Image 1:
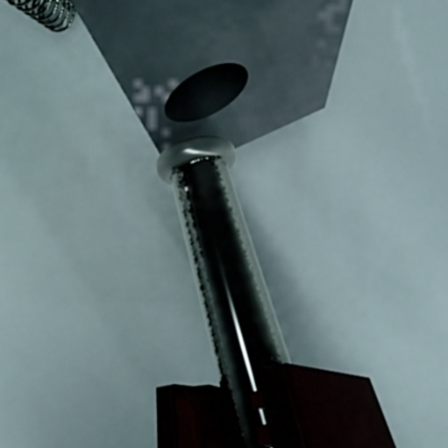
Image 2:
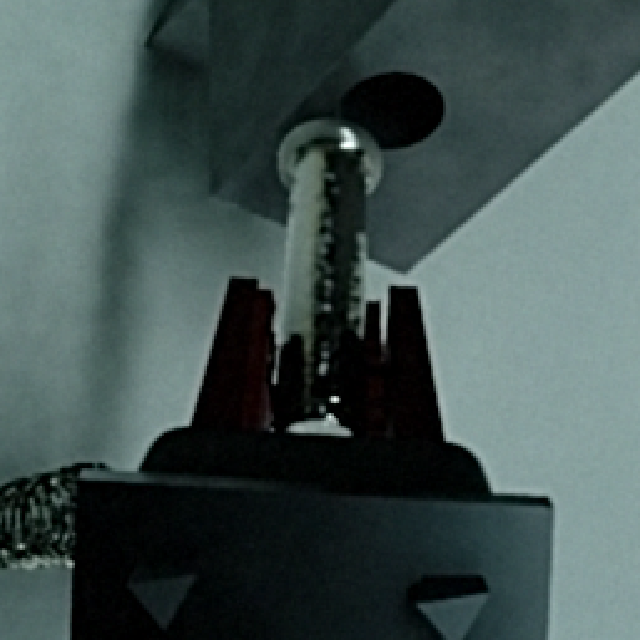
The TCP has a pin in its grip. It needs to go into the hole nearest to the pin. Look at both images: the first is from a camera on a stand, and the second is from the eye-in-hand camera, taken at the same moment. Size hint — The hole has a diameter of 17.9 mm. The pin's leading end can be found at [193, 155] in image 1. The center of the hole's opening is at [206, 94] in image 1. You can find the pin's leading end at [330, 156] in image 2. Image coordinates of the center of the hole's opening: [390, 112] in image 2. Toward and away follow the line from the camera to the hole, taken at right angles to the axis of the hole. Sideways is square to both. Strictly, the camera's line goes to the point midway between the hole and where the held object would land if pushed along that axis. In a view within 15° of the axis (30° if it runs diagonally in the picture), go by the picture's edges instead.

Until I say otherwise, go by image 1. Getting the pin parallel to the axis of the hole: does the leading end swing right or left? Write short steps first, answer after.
Leading end at [193, 155]
30 mm back along its center line: [235, 304]
If it were straight, that would be at [263, 297]
The difference has a component of 27.9 px left
At about 5.76 px/mm, that's 27.9 / 5.76 = 4.8 mm
Its tail end leans asin(4.8 / 30) = 9° that way, so its leading end points right
=> Left
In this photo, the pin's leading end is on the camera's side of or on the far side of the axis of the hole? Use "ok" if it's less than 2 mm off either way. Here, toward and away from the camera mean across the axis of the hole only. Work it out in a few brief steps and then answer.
Image 1: leading end at [193, 155], hole at [206, 94]
Image 2: leading end at [330, 156], hole at [390, 112]
Let g be the gap along the axis, d the offset away from image 1's camera, and s the offset to the right in image 1
s ≈ -7.9 mm
In image 1 it looks 9.8 mm out along the axis: 0.87 g + 0.49 d + 0.03 s = 9.8
In image 2 it looks -10.7 mm across the axis (right is positive): -0.64 d + 0.77 s = -10.7
Solving: g = 7.5 mm, d = 7.2 mm
=> Far side
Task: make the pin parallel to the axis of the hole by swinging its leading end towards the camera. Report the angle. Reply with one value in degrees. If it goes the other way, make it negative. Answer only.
4
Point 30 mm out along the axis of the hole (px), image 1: [283, 232]
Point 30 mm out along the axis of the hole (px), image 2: [412, 252]
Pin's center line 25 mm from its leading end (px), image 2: [325, 261]
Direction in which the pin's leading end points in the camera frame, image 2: [0.07, -0.58, 0.81]
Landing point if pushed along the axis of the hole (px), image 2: [327, 124]
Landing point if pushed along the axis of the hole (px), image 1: [179, 127]
